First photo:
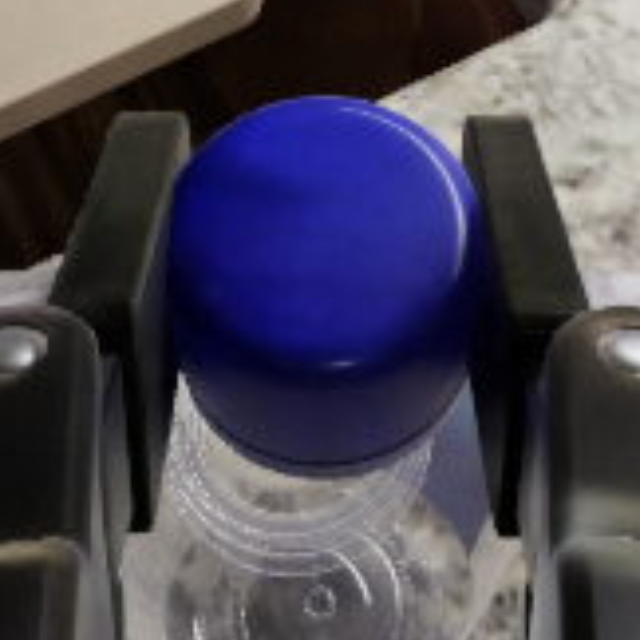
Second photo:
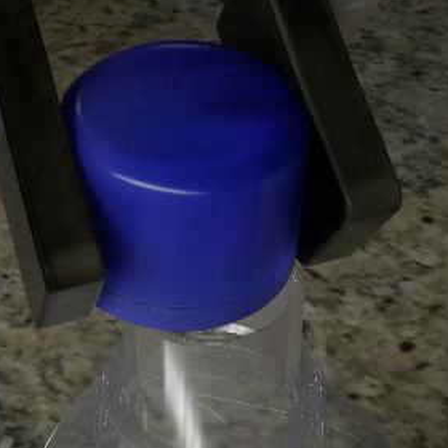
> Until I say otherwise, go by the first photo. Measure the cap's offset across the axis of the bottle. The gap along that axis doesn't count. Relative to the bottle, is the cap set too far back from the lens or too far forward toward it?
Too far forward toward the lens, 0.8 mm.

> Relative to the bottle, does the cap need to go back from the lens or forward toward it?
Back from the lens, 0.8 mm.

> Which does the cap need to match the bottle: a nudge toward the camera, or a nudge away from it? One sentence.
It needs a nudge away from the camera.

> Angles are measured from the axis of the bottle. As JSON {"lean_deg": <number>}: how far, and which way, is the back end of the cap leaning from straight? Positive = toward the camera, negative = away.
{"lean_deg": -6.1}

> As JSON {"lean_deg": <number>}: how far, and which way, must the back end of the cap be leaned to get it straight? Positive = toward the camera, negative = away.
{"lean_deg": 6.1}

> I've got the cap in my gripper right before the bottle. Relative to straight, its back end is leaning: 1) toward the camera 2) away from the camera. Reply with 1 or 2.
2

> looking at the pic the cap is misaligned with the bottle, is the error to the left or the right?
to the right

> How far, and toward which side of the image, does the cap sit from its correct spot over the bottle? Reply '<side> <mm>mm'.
right 4.7mm

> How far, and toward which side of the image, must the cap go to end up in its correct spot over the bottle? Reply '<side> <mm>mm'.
left 4.7mm
